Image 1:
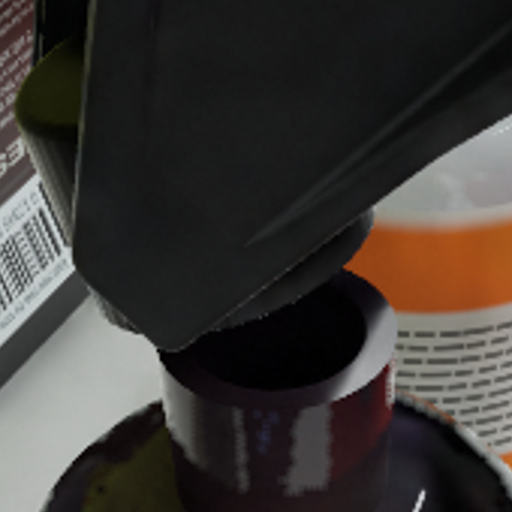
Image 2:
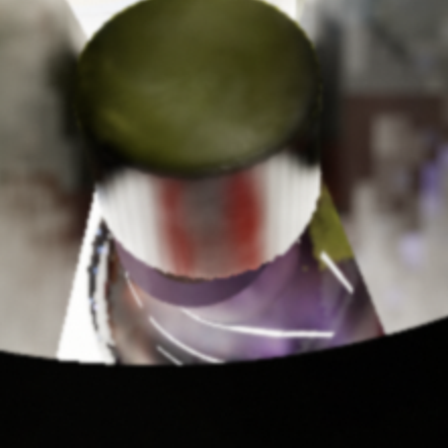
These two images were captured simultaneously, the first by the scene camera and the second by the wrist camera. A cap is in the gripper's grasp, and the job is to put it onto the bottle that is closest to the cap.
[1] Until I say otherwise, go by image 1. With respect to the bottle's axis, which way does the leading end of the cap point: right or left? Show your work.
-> Leading end at (236, 252)
10 mm back along its center line: (195, 156)
If it were straight, that would be at (229, 159)
The difference has a component of 34.1 px left
At about 11.6 px/mm, that's 34.1 / 11.6 = 2.9 mm
Its back end leans asin(2.9 / 10) = 17° that way, so its leading end points right
=> right

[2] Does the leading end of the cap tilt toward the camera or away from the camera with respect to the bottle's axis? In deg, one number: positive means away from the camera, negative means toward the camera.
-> -9

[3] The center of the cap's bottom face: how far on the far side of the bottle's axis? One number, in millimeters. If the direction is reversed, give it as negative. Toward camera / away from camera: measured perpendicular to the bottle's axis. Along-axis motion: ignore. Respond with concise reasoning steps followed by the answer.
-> Image 1: leading end at (236, 252), bottle at (276, 330)
Image 2: leading end at (207, 176), bottle at (195, 217)
Let g be the gap along the axis, d the offset away from image 1's camera, and s the offset to the right in image 1
s ≈ -3.3 mm
In image 1 it looks 7.1 mm out along the axis: 0.78 g + 0.63 d + 0.01 s = 7.1
In image 2 it looks 2.2 mm out along the axis: 0.36 g - 0.71 d - 0.6 s = 2.2
Solving: g = 6.7 mm, d = 3.1 mm
=> 3.1

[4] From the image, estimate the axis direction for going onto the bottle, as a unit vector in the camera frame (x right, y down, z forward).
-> [-0.03, 0.71, 0.70]

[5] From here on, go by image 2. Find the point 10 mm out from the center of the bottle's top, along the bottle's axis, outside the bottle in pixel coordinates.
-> (173, 195)

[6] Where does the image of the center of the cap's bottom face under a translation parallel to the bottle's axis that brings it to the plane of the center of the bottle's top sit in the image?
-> (220, 192)

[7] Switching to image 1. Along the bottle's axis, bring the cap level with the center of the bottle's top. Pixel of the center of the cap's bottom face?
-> (239, 311)

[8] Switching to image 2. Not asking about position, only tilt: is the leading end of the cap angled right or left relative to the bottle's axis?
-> left
